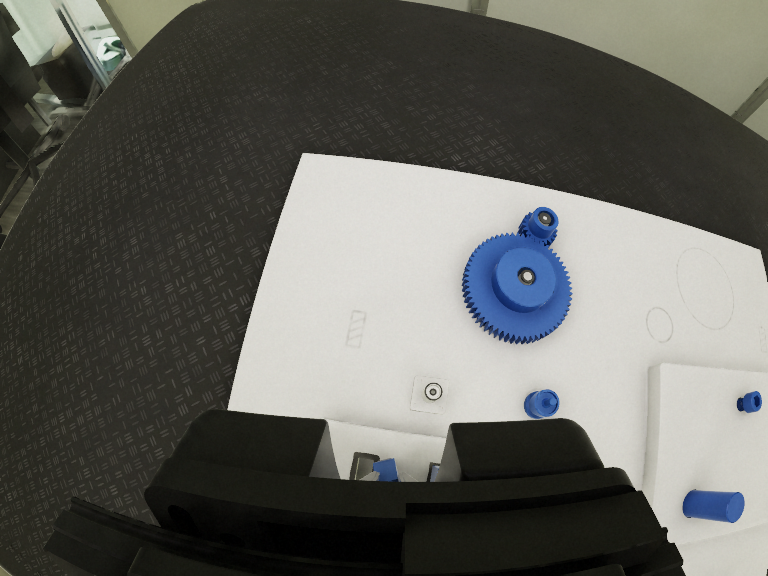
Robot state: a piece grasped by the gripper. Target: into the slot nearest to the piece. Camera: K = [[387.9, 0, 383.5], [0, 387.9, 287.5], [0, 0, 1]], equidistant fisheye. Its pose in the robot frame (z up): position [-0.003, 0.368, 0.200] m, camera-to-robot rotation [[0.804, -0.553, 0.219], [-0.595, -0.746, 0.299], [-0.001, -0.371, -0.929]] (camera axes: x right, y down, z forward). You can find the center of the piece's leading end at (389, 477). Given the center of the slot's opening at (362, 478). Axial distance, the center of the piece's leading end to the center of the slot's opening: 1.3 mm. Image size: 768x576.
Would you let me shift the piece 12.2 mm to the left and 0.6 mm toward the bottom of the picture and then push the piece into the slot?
No. Swing the piece's tail end 7° toward the top of the picture, pivoting on its leading end. Turn it 23° clockwise, as seen from its tail end. Then make that move, and guide it straight in.

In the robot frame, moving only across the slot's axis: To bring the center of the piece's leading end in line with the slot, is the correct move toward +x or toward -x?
-x

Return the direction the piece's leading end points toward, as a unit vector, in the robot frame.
[0.08, 0.10, -0.99]

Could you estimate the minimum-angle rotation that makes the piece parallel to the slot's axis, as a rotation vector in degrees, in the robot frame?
[-6, 5, 0]

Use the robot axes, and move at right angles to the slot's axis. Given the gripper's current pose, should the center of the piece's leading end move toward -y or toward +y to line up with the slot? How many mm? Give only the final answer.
+y, 6.8 mm

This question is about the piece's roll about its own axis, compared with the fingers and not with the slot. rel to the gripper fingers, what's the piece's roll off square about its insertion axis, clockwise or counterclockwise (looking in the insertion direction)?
counterclockwise

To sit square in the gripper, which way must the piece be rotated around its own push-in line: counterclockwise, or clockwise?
It must be rotated clockwise, by 15 degrees.

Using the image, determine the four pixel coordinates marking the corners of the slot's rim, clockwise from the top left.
(358, 457), (374, 459), (367, 499), (351, 496)

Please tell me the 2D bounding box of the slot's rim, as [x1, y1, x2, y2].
[351, 457, 374, 499]

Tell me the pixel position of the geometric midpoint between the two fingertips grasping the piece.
(387, 479)

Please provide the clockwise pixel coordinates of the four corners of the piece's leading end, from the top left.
(377, 460), (391, 457), (400, 494), (387, 497)

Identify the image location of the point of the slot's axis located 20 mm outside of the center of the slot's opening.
(360, 483)

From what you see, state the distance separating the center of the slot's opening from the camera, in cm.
18.6 cm

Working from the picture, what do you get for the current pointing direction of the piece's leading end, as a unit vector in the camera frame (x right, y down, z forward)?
[0.01, 0.25, 0.97]

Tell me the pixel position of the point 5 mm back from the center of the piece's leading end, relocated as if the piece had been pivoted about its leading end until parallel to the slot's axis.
(389, 478)

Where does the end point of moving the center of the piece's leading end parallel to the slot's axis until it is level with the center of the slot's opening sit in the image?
(389, 477)
